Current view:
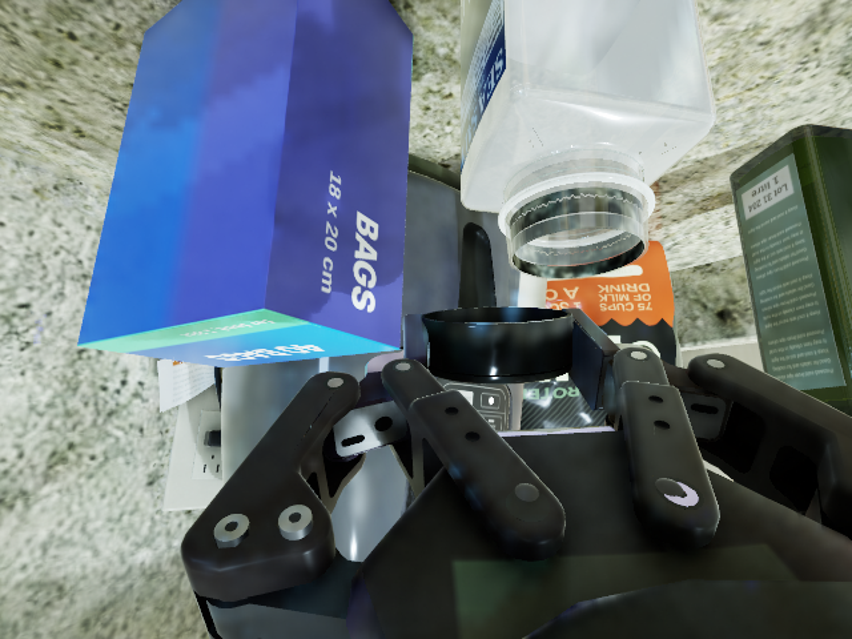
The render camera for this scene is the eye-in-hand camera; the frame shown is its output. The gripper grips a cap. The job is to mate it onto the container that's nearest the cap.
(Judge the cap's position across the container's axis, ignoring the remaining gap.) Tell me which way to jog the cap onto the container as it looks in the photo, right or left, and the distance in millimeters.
Right, 29.9 millimeters
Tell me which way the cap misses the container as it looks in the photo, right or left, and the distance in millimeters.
Left, 29.9 millimeters
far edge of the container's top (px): [571, 279]
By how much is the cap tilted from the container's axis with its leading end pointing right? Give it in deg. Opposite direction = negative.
2
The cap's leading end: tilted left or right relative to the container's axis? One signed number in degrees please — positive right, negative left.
2
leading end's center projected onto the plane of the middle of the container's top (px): [493, 259]
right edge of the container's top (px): [648, 251]
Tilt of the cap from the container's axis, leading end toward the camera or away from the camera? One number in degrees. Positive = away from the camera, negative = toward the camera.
-22
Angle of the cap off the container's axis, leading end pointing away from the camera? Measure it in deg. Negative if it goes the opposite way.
-22
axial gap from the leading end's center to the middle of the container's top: 21.5 mm
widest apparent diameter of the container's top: 142 px
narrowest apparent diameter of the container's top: 51 px
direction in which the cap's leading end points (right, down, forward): [-0.03, -0.99, -0.12]
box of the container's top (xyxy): [508, 226, 649, 279]
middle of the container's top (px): [575, 256]
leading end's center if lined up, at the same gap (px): [579, 312]
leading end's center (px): [494, 313]
